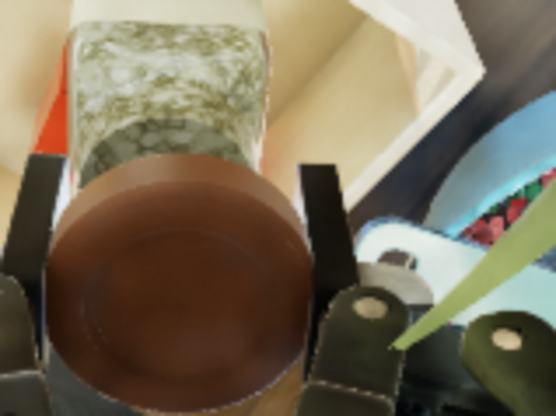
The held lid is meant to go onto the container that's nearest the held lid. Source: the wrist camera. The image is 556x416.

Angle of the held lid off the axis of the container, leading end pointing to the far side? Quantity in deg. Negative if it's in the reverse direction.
8
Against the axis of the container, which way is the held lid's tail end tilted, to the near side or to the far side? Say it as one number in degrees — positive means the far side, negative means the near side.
-8
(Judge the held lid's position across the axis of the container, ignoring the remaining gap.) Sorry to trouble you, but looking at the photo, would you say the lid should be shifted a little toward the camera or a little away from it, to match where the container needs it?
away
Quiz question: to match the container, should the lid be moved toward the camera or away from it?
Away from it
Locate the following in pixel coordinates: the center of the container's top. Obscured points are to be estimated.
(166, 195)
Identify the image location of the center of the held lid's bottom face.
(179, 268)
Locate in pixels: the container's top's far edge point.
(166, 268)
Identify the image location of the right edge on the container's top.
(263, 195)
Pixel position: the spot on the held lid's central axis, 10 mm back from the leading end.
(179, 303)
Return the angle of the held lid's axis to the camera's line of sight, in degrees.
33
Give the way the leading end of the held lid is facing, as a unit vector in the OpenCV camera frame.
[0.00, -0.48, 0.88]
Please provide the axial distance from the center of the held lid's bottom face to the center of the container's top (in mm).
28
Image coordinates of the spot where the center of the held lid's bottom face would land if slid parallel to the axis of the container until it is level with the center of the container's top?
(178, 171)
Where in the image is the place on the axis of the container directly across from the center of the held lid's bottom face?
(165, 293)
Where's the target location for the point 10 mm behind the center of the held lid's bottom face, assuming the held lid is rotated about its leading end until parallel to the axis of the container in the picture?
(179, 310)
